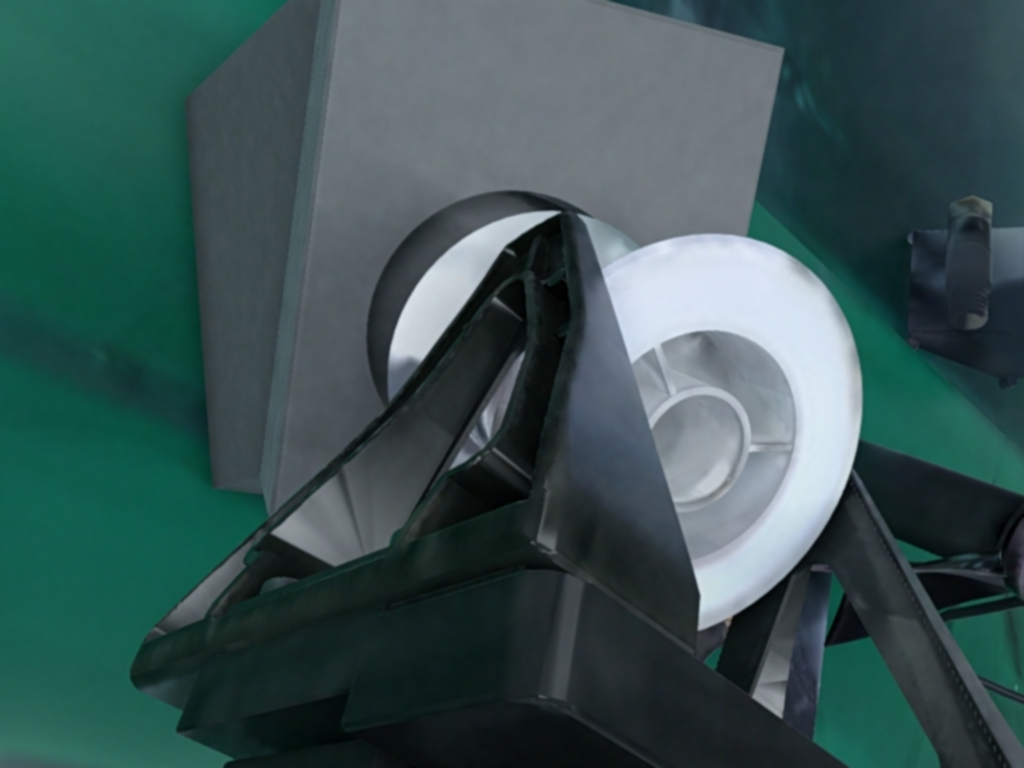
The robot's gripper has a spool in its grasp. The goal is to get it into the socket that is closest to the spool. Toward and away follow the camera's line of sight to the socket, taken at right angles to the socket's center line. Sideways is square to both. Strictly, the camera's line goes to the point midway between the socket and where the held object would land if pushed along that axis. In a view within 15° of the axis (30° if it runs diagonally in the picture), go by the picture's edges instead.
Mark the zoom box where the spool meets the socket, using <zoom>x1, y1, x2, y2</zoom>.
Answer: <zoom>210, 70, 750, 610</zoom>
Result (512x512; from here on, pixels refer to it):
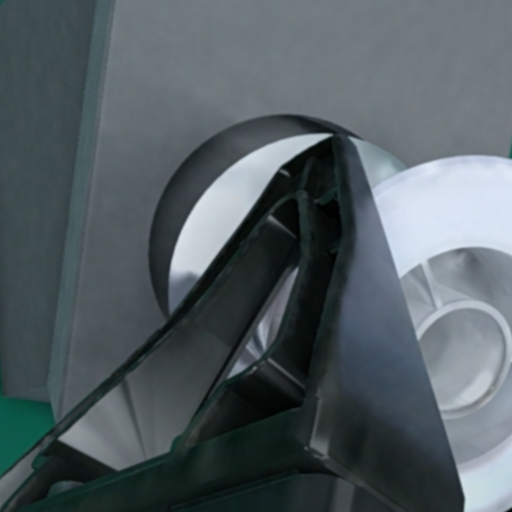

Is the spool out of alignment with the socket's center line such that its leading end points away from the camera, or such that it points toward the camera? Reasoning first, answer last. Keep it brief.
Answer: Leading end at [314, 282]
50 mm back along its center line: [438, 355]
If it were straight, that would be at [415, 336]
The difference has a component of 29.8 px away from the camera
At about 5.11 px/mm, that's 29.8 / 5.11 = 5.8 mm
Its tail end leans asin(5.8 / 50) = 7° that way, so its leading end points toward the camera
Answer: Toward

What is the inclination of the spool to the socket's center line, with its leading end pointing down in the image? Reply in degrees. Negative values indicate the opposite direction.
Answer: -1
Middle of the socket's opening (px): [287, 252]
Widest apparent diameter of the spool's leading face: 297 px
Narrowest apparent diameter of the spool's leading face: 263 px
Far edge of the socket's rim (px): [397, 308]
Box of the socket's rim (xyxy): [148, 115, 412, 382]
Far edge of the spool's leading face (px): [423, 337]
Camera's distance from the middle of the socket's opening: 21.8 cm
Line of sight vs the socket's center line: 20°
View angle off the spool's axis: 30°
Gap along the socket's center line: 23.8 mm
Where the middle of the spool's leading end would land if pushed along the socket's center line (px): [280, 265]
